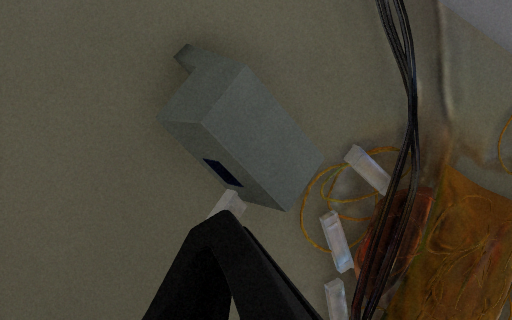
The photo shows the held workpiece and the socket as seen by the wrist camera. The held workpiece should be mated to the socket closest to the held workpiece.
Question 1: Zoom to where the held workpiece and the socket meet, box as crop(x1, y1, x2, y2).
crop(160, 100, 320, 260)
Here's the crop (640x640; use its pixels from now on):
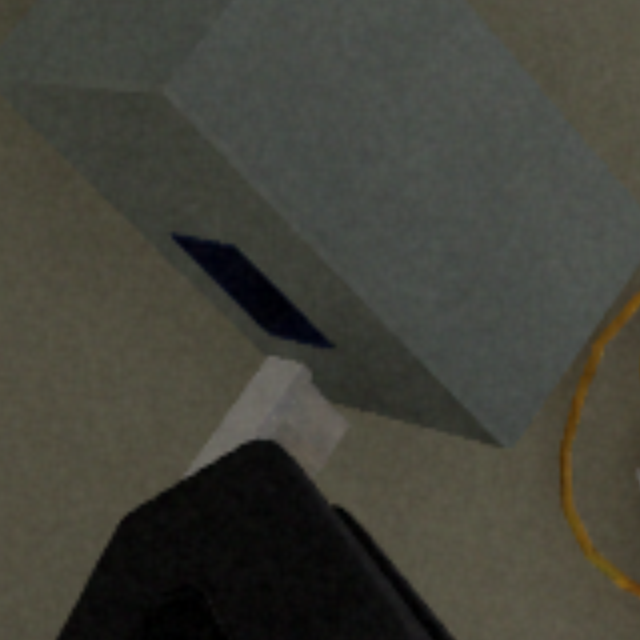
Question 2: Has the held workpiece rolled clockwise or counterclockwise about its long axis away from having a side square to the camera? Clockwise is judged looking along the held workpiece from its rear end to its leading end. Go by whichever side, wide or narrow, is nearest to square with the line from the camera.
clockwise
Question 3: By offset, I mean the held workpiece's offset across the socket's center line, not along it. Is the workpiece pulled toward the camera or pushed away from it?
pulled
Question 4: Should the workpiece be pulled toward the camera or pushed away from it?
pushed
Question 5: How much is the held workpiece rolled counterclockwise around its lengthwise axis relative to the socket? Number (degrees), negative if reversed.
-3
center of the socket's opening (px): (252, 292)
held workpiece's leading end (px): (314, 386)
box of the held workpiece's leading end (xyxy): [270, 355, 352, 417]
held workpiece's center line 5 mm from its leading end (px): (278, 437)
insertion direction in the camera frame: [0.56, -0.77, 0.31]
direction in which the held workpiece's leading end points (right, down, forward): [0.54, -0.78, 0.32]
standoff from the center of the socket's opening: 4.8 mm
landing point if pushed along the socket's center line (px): (349, 338)
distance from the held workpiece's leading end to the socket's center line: 10.2 mm
